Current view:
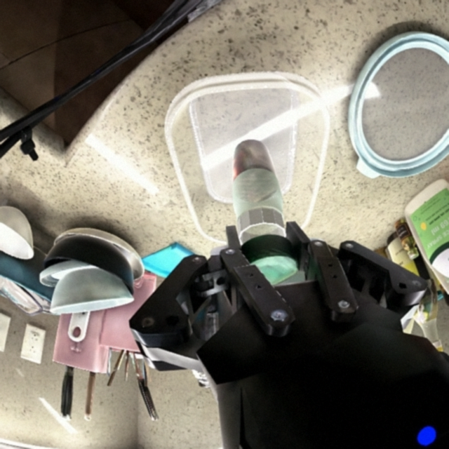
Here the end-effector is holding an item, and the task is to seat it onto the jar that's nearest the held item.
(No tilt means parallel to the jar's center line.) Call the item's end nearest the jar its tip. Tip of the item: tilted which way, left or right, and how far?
4.4° to the left

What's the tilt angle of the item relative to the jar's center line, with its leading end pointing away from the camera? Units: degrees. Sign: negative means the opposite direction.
6.0

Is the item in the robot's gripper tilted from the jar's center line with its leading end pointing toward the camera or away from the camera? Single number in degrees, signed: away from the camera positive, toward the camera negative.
6.0

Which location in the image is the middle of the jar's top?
(262, 237)

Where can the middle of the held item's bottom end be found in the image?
(264, 253)

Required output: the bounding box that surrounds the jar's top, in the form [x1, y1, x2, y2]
[238, 222, 286, 249]

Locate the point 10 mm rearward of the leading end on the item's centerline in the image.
(267, 264)

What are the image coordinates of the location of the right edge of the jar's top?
(286, 234)

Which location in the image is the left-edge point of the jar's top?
(238, 240)

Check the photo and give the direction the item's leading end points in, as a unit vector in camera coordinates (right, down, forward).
[-0.07, -0.72, 0.69]

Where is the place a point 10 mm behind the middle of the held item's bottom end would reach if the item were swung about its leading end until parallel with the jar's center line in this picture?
(266, 265)

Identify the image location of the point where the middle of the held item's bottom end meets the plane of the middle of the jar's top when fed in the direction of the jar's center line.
(262, 237)

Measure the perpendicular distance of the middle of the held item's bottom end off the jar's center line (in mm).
0
